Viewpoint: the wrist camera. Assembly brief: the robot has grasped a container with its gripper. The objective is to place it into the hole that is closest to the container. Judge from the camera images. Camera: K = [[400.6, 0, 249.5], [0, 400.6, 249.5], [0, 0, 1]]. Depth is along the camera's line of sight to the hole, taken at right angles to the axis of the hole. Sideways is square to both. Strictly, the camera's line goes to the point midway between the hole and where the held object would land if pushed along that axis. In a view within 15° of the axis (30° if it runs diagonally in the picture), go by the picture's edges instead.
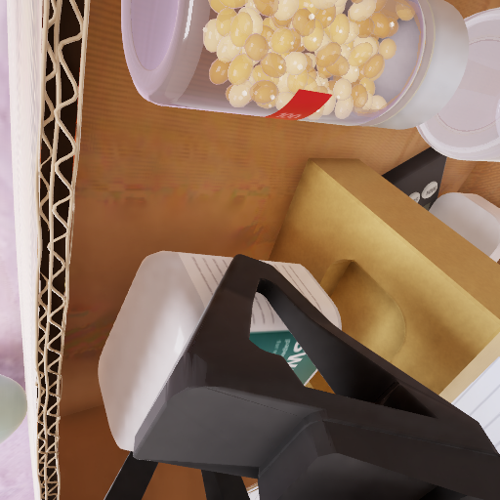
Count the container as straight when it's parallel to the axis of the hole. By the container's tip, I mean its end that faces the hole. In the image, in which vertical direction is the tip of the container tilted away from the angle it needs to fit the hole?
Down
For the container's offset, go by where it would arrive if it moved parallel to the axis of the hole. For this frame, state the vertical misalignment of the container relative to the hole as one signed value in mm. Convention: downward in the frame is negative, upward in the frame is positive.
+5.9 mm
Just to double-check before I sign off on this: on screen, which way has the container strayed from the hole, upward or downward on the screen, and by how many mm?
Upward, 5.9 mm
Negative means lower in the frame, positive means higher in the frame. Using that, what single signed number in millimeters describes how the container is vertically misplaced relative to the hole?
+5.9 mm
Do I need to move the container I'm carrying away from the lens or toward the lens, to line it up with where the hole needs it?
I need to move it toward the lens.
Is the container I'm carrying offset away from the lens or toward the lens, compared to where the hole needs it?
It's offset away from the lens.
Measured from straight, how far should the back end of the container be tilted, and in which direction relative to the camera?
10°, away from the camera
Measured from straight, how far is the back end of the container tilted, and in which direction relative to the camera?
10°, toward the camera
